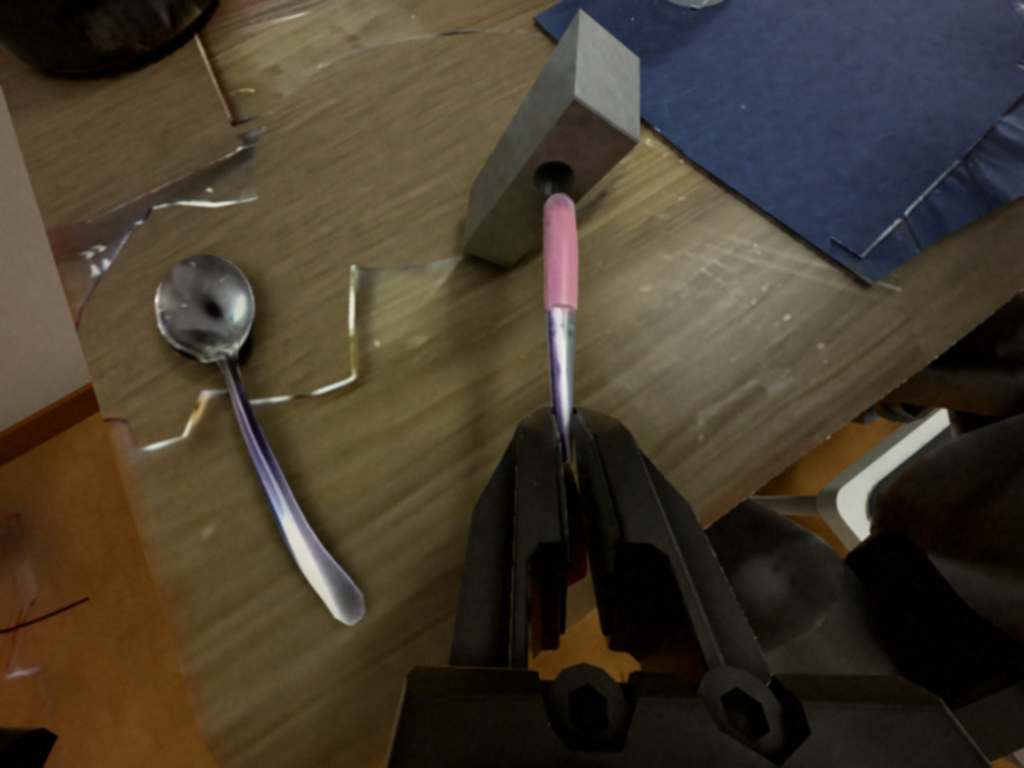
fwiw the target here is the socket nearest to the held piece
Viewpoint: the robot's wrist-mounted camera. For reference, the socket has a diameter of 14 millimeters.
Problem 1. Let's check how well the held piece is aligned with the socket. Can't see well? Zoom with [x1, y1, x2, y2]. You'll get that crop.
[450, 140, 630, 320]
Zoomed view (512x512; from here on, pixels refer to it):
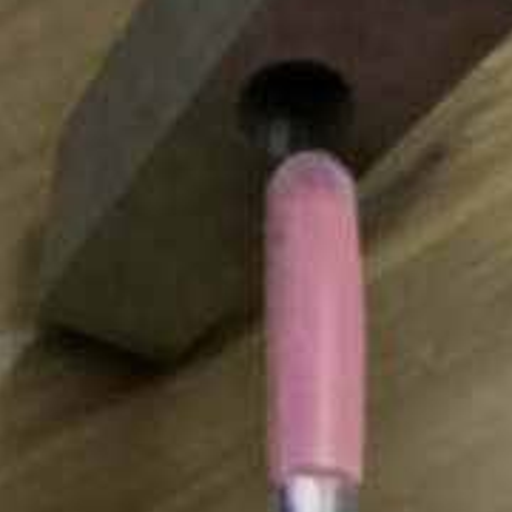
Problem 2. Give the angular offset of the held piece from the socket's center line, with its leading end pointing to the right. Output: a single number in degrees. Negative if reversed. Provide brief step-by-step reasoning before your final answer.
Leading end at (309, 167)
30 mm back along its center line: (312, 383)
If it were straight, that would be at (293, 384)
The difference has a component of 17.8 px to the right
At about 8.98 px/mm, that's 17.8 / 8.98 = 2.0 mm
Its tail end leans asin(2.0 / 30) = 4° that way, so its leading end points to the left
Answer: -4
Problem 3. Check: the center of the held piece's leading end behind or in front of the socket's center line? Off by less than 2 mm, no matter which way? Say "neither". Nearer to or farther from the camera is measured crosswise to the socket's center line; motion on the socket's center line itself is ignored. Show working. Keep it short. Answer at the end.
Leading end at (309, 167), socket at (295, 110)
Gap along the axis ≈ 4.5 mm
Pushed straight in, it lands at (311, 137)
Its miss has a component of 26.2 px away from the viewer
Scale that way ≈ 6.7 px/mm
Offset = 26.2 / 6.7 = 3.9 mm
Answer: Behind
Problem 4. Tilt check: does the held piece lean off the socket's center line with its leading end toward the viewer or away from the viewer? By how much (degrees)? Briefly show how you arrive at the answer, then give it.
If it were straight, the held piece would be seen about 47° from end-on
It's seen about 46° from end-on
Its tail end leans 47 - 46 = 1° toward the viewer, so its leading end points away from the viewer
Answer: Away, 1°
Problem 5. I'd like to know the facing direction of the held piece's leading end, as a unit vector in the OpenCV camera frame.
[0.03, -0.95, 0.30]
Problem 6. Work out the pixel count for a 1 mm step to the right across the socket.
8.5
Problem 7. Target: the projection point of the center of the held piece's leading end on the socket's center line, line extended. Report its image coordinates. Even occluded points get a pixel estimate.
(293, 140)
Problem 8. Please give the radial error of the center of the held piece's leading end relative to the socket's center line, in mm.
4.5 mm
